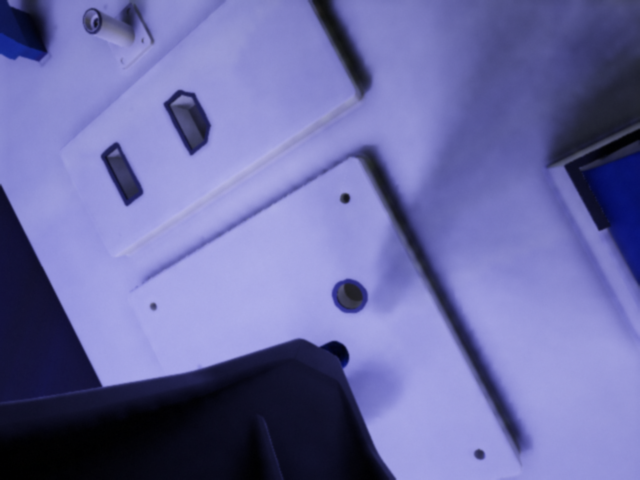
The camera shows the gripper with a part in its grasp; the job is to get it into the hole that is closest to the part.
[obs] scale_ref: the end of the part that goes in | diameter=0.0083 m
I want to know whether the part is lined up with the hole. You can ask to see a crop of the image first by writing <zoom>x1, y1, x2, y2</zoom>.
<zoom>270, 270, 420, 420</zoom>
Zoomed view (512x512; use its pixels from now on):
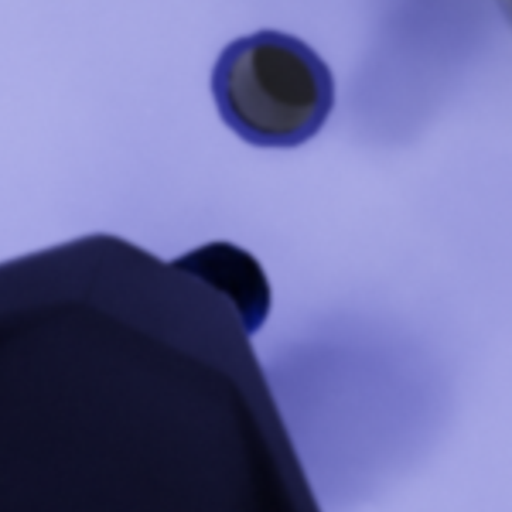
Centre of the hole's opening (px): (271, 90)
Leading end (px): (226, 289)
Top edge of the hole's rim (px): (272, 45)
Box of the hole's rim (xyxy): [227, 45, 316, 134]
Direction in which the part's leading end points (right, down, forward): [0.47, 0.01, 0.88]
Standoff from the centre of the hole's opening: 18.9 mm
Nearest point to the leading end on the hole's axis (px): (213, 155)

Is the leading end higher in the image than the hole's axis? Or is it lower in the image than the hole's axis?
Lower

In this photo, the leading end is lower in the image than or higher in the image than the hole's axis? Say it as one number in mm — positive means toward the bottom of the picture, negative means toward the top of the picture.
11.6
